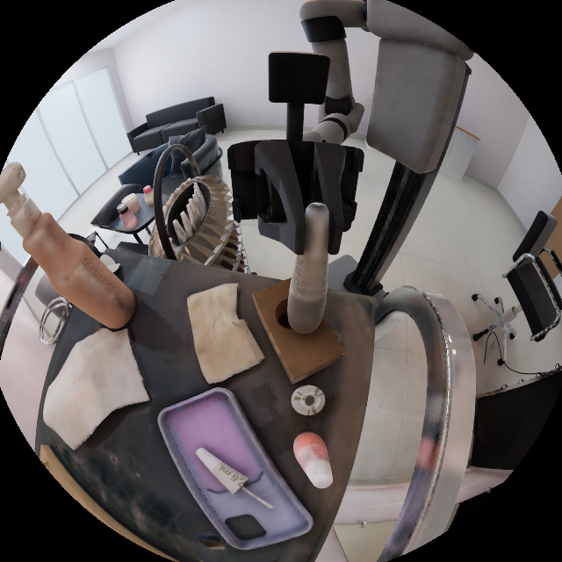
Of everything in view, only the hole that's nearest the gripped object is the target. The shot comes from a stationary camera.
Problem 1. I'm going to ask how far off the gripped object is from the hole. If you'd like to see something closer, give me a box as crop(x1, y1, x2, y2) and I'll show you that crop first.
crop(250, 210, 390, 350)
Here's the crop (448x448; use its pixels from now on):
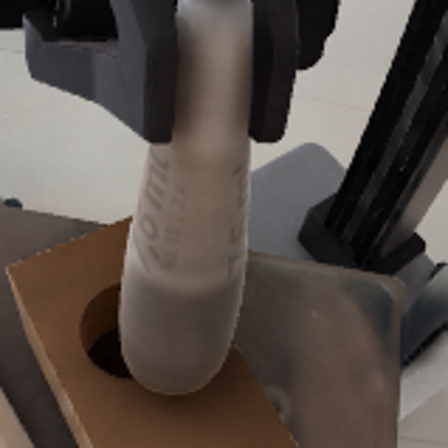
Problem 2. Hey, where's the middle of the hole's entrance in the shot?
(133, 328)
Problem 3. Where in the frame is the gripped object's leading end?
(172, 354)
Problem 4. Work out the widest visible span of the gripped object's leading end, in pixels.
96 px
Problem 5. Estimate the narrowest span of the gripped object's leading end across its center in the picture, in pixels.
83 px
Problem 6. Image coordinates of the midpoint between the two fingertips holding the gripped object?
(221, 99)
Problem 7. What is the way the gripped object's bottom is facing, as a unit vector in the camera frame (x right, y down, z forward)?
[0.02, 0.64, 0.77]
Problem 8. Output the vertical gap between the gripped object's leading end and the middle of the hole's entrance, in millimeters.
1 mm
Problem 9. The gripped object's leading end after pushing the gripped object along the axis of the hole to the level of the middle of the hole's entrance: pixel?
(171, 356)
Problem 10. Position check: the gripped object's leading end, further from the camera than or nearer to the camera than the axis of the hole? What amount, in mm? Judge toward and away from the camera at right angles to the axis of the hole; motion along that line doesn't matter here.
Nearer, 6 mm
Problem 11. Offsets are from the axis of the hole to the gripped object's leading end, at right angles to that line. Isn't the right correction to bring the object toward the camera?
No
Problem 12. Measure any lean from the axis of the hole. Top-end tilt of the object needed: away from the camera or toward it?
The top end needs tilting 7° toward the camera.
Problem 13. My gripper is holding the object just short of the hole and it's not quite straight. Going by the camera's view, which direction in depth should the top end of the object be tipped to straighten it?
Toward the camera
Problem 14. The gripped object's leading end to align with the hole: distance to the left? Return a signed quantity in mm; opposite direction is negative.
9
